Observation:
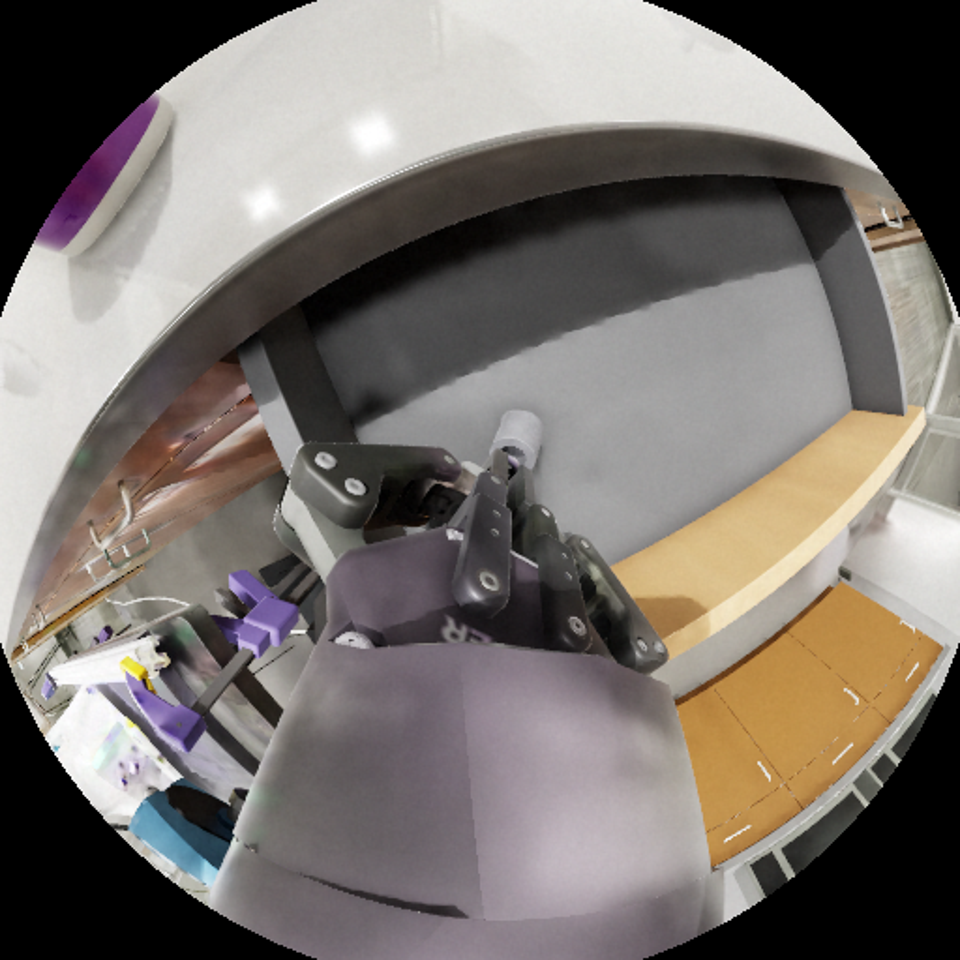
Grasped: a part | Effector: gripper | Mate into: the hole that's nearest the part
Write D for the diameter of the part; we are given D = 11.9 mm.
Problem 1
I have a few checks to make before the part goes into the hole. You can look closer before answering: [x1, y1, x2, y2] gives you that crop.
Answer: [430, 360, 620, 550]
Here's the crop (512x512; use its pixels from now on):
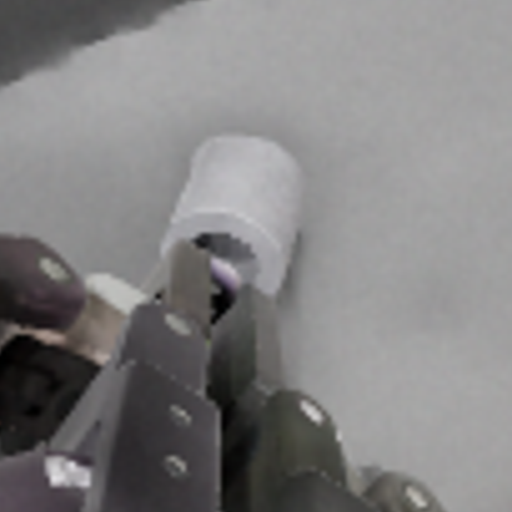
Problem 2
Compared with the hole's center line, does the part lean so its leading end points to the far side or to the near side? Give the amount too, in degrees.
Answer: Unclear from this view: somewhere between 17° to the near side and 11° to the far side. I'd look again from closer, or from another side.
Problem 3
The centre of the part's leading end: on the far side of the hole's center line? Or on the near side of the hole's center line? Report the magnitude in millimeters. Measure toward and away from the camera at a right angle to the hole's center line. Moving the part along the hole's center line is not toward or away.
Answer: Far side, 2 mm
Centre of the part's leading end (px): (211, 276)
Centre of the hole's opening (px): (221, 263)
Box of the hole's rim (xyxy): [184, 231, 258, 293]
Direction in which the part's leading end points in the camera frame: [0.31, -0.72, 0.62]
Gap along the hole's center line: 2 mm
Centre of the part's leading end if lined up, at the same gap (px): (218, 271)
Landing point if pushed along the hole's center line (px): (215, 268)
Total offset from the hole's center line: 2 mm
